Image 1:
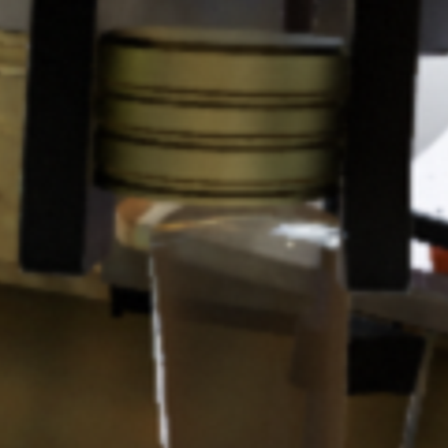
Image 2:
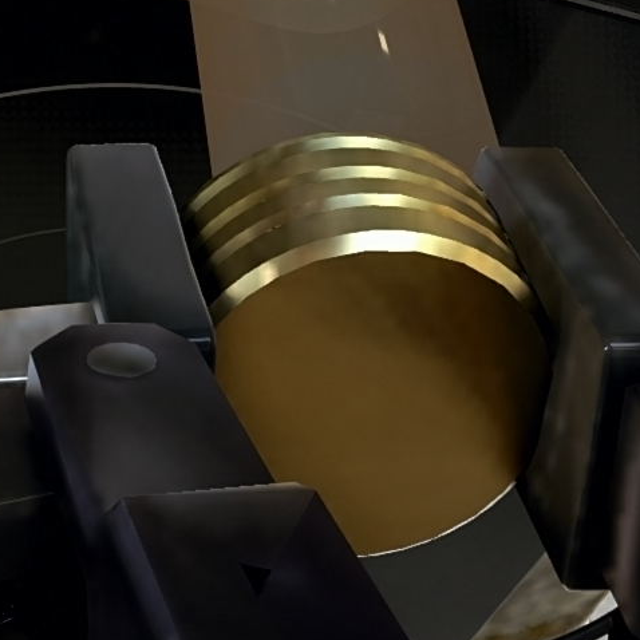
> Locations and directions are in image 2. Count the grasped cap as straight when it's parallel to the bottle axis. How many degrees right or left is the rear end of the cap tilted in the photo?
4.5° right.

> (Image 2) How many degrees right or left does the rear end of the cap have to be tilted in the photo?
4.5° left.

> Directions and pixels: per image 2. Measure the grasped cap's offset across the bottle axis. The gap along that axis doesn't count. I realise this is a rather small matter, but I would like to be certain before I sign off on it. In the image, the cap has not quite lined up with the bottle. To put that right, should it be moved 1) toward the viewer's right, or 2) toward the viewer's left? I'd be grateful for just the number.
1

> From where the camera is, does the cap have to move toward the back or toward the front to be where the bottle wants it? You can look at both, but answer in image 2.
front

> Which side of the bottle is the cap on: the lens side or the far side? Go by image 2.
the far side

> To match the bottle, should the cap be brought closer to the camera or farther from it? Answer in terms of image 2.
Closer

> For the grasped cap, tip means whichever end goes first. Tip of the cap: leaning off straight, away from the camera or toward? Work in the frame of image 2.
Away

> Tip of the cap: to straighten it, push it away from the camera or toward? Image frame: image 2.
Toward

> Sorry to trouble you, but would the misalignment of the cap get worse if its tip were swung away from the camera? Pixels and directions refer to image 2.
Yes
